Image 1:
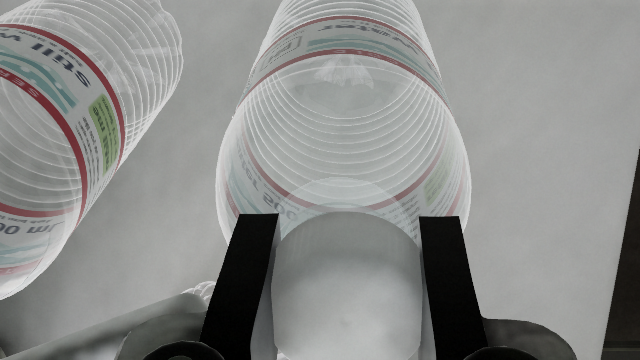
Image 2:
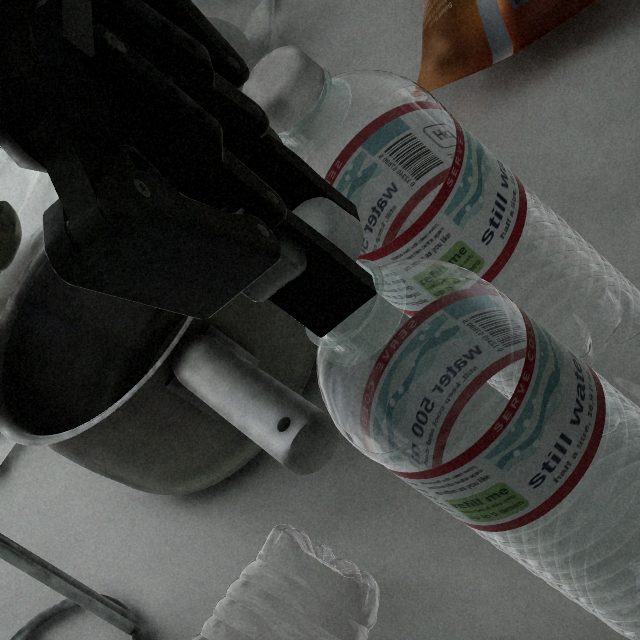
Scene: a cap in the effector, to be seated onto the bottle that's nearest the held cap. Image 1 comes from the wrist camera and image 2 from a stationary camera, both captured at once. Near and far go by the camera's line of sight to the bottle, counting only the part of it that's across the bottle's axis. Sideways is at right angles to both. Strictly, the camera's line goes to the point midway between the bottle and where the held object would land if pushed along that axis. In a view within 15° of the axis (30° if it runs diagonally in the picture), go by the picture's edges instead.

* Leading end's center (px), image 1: (347, 279)
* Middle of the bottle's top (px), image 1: (338, 268)
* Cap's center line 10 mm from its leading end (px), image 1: (346, 315)
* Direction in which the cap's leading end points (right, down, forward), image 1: [0.05, -0.46, 0.88]
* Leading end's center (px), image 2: (326, 258)
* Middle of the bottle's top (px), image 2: (342, 301)
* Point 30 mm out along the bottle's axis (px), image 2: (271, 246)
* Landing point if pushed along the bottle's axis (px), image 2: (365, 289)
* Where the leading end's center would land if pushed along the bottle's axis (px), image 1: (348, 232)
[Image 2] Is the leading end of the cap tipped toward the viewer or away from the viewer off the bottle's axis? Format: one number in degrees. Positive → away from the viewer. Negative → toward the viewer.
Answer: -2
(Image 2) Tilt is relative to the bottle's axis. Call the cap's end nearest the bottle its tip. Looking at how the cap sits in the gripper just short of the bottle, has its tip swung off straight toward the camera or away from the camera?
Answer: Its tip has swung 2° toward the camera.
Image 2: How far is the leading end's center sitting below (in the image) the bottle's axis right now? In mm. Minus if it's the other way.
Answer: -6.7
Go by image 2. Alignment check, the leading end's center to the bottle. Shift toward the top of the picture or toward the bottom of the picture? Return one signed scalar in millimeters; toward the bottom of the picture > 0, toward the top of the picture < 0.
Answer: 6.7
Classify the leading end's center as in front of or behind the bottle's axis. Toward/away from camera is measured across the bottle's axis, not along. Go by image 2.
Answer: In front
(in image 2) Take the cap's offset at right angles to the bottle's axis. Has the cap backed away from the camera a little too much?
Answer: No
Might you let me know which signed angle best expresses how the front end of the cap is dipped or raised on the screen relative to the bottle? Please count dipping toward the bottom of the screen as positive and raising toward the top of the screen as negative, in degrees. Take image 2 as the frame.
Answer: -2°
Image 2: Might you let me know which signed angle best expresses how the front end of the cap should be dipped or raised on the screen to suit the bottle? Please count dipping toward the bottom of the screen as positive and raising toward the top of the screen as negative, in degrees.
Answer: +2°
